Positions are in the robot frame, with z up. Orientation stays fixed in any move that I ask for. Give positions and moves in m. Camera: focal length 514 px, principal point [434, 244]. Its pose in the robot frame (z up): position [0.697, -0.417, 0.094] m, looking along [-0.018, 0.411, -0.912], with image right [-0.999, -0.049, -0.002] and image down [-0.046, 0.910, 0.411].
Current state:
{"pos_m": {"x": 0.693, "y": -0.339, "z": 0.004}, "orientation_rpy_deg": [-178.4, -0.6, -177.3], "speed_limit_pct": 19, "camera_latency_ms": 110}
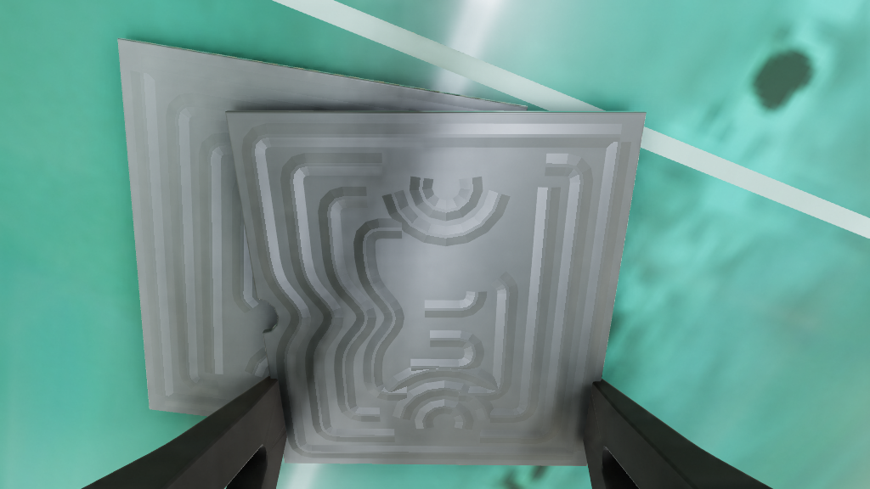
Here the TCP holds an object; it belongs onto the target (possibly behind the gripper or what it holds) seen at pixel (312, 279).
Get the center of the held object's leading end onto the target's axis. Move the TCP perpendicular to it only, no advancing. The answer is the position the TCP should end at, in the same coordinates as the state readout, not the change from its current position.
{"x": 0.718, "y": -0.344, "z": 0.004}
